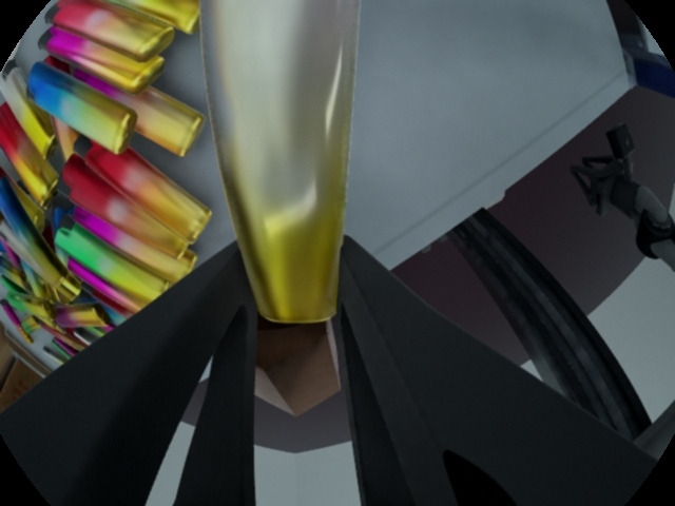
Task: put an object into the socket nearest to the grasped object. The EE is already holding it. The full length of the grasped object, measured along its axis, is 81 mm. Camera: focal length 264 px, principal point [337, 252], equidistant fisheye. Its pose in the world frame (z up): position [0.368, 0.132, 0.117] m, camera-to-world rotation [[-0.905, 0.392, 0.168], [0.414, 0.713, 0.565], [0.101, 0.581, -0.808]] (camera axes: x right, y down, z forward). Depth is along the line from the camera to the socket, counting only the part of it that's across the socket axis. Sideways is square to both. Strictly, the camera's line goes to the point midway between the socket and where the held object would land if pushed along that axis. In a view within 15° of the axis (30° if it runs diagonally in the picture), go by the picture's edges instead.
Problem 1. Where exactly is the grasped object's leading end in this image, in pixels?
[298, 309]
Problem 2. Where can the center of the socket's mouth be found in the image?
[270, 313]
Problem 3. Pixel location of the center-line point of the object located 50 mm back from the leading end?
[280, 113]
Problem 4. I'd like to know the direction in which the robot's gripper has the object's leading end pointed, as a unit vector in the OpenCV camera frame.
[-0.04, 0.71, 0.70]
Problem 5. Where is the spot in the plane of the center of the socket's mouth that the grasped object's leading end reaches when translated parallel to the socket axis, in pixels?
[301, 318]
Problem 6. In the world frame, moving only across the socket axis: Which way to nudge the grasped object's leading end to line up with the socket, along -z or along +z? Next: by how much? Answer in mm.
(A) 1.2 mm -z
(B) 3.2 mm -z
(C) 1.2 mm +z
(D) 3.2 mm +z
B
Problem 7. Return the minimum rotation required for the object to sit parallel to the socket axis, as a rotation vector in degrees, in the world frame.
[8, -3, 7]
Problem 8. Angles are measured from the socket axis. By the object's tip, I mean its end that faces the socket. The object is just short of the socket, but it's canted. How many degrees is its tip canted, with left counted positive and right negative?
+4°
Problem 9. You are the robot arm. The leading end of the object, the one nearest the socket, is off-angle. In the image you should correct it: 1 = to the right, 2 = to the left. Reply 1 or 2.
1
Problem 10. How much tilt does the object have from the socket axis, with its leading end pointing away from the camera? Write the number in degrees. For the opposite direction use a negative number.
11
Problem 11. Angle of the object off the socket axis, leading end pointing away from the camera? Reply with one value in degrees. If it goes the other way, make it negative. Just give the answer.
11
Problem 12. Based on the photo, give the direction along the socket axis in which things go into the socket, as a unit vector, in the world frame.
[0.32, 0.95, 0.00]
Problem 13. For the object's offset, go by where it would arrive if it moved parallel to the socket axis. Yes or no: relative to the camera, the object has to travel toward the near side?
No
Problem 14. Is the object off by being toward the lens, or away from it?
Toward the lens, 5.8 mm.
